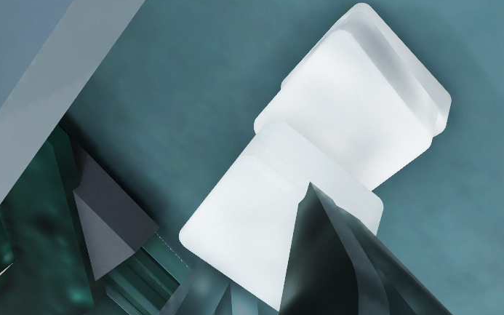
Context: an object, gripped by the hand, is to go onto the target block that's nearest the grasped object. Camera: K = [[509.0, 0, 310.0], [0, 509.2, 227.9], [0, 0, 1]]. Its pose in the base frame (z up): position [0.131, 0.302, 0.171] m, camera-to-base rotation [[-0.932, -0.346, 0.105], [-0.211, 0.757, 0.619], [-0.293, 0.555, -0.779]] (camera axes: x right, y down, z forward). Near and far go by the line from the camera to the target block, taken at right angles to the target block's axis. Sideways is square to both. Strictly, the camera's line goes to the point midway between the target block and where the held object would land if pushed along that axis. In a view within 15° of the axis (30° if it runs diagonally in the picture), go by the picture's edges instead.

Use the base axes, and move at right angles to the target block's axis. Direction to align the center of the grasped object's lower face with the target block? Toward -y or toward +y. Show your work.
Move to the right ≈ 0.6 mm, along [-0.97, 0.25, 0.00]
Move further from the camera ≈ -23.0 mm, along [0.25, 0.97, 0.00]
y: 0.6 × 0.25 + -23.0 × 0.97 = -22.2 mm
So: -y
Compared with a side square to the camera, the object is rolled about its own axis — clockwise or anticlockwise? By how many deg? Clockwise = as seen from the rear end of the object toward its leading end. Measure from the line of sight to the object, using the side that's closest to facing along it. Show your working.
Across its leading end, its midline runs from (236, 158) to (345, 242)
Square to the camera, that would run from (230, 168) to (353, 233)
So it's rolled about 12° clockwise
So: clockwise, 12 degrees
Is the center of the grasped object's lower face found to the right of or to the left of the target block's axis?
left
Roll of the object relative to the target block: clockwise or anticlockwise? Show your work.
Across its leading end, its midline runs from (236, 158) to (345, 242)
Matched to the target block, that would run from (240, 154) to (341, 245)
So it's rolled about 6° anticlockwise
So: anticlockwise
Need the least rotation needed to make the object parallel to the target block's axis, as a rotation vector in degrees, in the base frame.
[2, 2, 0]
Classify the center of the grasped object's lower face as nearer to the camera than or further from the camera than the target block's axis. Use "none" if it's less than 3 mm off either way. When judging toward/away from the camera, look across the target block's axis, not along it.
further
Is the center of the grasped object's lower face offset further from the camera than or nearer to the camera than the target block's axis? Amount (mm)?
further, 23.0 mm
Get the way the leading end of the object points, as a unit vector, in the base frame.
[0.03, -0.04, -1.00]
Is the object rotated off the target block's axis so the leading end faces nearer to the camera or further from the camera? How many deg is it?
nearer, 1 degree
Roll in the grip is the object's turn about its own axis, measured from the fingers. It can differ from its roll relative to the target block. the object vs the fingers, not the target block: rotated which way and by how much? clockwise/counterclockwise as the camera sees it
counterclockwise, 11°
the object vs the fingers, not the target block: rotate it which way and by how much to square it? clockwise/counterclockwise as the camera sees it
clockwise, 11°
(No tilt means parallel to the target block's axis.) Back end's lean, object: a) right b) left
a
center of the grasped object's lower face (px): (292, 201)
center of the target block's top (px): (337, 133)
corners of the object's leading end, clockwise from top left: (272, 110), (389, 204), (308, 274), (206, 198)
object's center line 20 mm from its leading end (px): (270, 243)
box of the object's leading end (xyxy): [206, 110, 389, 274]
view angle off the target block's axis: 28 degrees
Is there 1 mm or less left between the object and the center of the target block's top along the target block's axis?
no
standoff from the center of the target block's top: 7.0 mm
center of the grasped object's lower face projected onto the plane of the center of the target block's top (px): (300, 189)
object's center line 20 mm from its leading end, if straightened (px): (268, 240)
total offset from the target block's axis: 23.0 mm
